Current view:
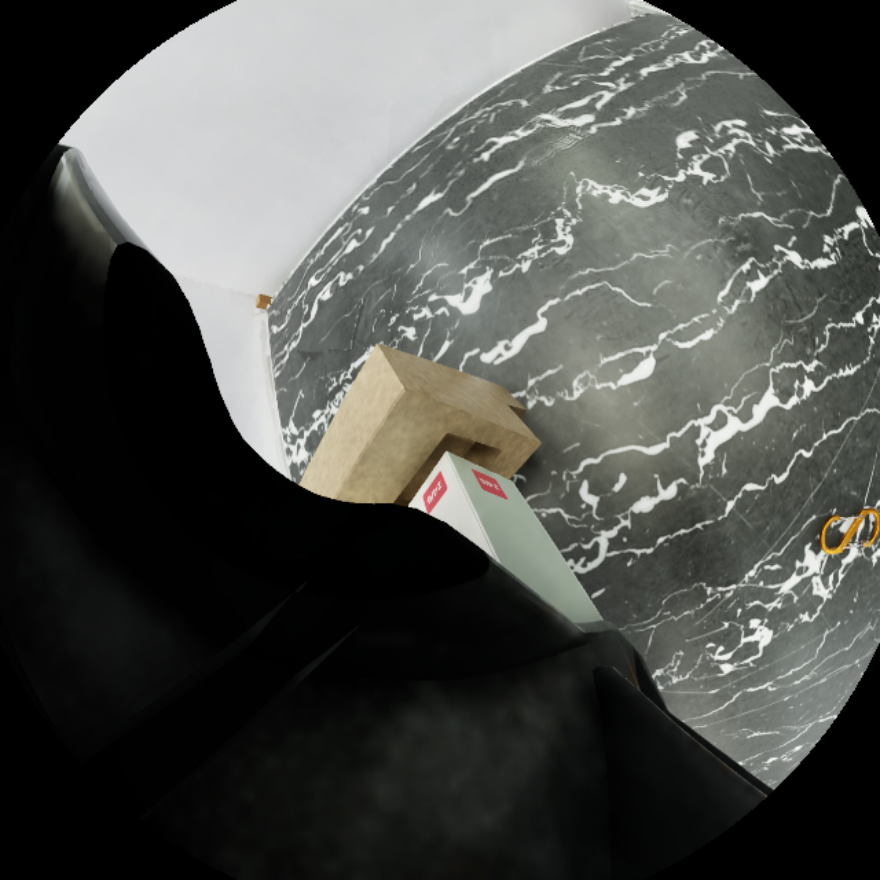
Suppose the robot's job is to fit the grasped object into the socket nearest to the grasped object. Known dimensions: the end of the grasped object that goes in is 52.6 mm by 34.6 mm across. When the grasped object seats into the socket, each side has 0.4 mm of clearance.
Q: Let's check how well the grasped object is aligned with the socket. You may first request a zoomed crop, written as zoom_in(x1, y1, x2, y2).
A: zoom_in(300, 340, 580, 620)
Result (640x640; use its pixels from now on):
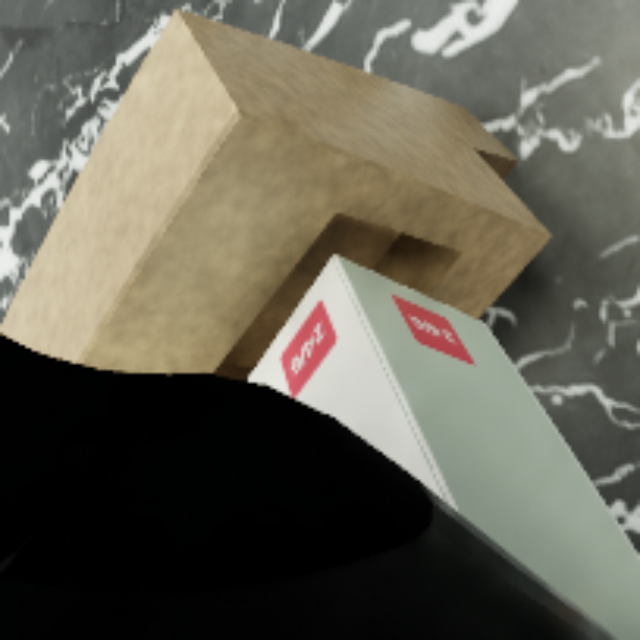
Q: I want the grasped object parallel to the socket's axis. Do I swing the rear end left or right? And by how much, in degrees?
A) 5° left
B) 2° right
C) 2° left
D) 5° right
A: D
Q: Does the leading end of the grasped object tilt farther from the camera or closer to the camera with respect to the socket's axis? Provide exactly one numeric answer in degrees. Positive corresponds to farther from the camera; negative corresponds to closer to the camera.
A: 18
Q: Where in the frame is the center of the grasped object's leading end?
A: (332, 399)
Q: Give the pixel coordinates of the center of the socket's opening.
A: (322, 334)
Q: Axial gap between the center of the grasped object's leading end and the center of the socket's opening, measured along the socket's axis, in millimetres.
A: 13.9 mm
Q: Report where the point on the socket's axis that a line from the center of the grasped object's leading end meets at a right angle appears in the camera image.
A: (353, 389)
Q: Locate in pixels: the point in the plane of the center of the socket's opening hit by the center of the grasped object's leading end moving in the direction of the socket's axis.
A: (302, 344)
